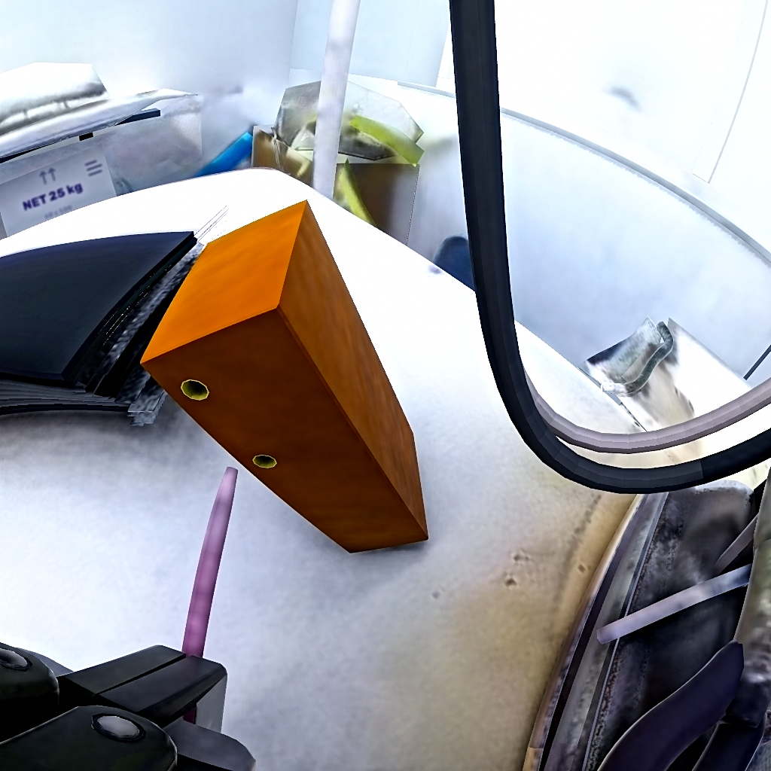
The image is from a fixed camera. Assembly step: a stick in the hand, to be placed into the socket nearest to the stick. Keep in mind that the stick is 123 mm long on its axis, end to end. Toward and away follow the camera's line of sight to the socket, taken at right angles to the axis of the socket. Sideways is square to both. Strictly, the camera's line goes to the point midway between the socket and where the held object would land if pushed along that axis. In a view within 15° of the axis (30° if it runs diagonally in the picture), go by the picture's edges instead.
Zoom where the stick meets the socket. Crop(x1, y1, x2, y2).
crop(130, 380, 340, 590)
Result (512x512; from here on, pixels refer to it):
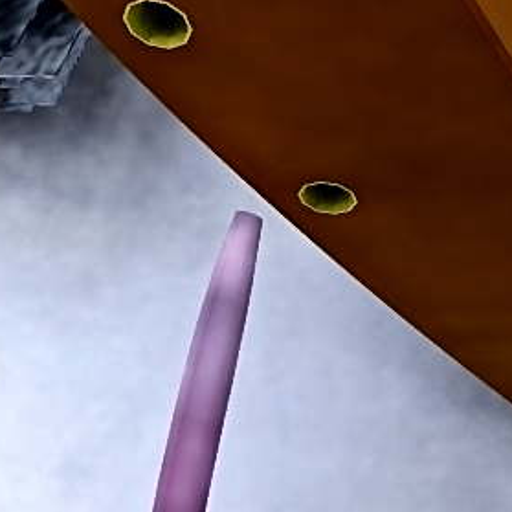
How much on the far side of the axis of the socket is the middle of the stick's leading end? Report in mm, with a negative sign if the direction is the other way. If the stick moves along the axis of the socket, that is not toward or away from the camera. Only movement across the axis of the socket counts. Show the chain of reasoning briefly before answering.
Leading end at [249, 216], socket at [327, 198]
Gap along the axis ≈ 3.6 mm
Pushed straight in, it lands at [255, 182]
Its miss has a component of 2.7 px towards the camera
Scale that way ≈ 5.64 px/mm
Offset = 2.7 / 5.64 = 0.5 mm
Final answer: -0.5
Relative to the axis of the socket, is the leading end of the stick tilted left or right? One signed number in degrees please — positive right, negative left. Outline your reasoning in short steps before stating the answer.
Leading end at [249, 216]
20 mm back along its center line: [195, 433]
If it were straight, that would be at [219, 429]
The difference has a component of 26.8 px left
At about 12.12 px/mm, that's 26.8 / 12.12 = 2.2 mm
Its back end leans asin(2.2 / 20) = 6° that way, so its leading end points right
Final answer: 6
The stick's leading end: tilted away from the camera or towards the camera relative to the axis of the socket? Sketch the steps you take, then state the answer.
If it were straight, the stick would be seen about 61° from end-on
It's seen about 74° from end-on
Its back end leans 74 - 61 = 13° away from the camera, so its leading end points towards the camera
Final answer: Towards
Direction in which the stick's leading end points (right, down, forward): [0.11, -0.83, 0.54]
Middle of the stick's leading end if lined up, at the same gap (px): [323, 231]
